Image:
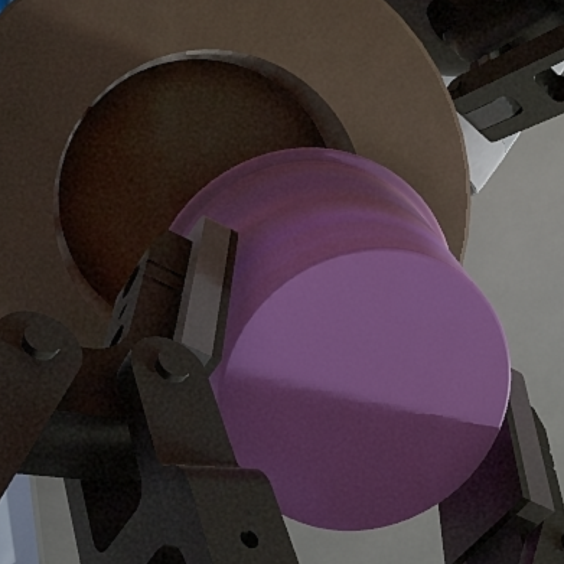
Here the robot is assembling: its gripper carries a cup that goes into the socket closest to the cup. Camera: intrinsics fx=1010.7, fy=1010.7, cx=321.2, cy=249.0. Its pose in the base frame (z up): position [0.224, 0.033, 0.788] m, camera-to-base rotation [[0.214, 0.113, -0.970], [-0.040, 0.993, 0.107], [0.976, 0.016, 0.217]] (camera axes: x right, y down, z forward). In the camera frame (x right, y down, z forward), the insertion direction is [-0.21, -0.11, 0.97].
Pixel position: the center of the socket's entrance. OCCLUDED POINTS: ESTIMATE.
[214, 207]
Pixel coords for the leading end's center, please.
[303, 299]
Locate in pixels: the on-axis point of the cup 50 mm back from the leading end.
[363, 386]
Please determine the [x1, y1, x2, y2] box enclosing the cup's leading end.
[147, 146, 449, 442]
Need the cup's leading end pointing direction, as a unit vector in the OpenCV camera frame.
[-0.22, -0.25, 0.94]
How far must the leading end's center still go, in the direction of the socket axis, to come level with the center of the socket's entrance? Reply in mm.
Hard to tell when looking along the axis: about 0 to 17 mm. A side view would settle it.
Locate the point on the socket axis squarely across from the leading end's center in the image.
[218, 210]
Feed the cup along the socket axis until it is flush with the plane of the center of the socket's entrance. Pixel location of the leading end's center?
[297, 294]
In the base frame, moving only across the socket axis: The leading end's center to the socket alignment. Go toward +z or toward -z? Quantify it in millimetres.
-z, 19 mm
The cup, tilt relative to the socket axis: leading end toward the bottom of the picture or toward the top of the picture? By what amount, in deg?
up, 8°
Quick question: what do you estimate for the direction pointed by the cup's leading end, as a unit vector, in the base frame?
[-0.99, -0.14, -0.02]
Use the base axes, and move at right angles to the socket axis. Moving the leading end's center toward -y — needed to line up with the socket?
yes
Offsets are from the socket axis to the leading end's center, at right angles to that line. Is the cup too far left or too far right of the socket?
right
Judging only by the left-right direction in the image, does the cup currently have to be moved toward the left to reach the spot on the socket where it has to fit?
Yes
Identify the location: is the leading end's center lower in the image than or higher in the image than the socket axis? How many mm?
lower, 20 mm
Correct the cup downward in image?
No
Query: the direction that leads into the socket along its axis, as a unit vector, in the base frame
[-1.00, 0.00, 0.00]
